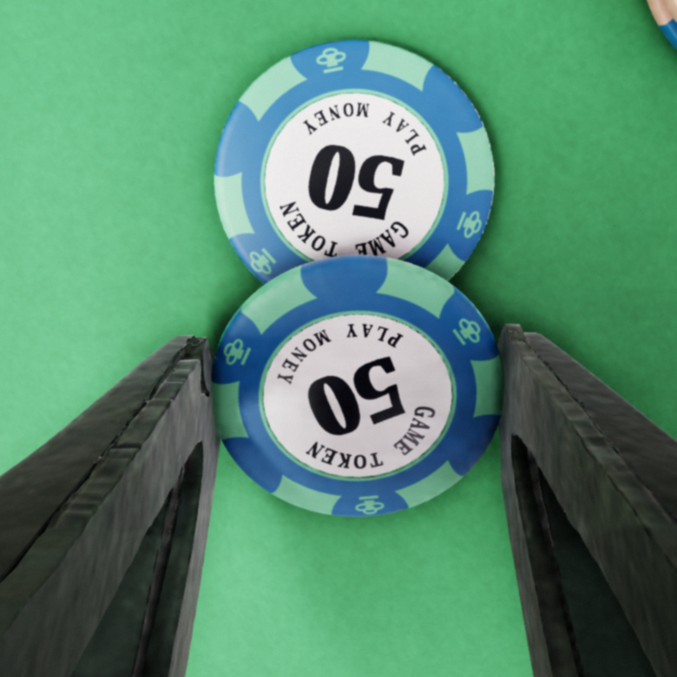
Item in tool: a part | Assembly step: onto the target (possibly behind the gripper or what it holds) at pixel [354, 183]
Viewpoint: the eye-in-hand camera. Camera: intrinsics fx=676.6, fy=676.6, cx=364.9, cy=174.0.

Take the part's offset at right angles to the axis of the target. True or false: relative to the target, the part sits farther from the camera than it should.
True
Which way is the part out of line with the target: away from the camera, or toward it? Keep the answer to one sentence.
It is out of line away from the camera.
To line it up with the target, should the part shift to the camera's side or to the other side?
the camera's side
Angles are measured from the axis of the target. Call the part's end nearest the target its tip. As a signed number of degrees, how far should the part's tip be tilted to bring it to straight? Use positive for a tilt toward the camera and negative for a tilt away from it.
-8°
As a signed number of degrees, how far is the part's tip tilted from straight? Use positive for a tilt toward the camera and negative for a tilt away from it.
+8°
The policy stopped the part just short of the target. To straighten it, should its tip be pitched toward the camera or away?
Its tip should be pitched away from the camera.
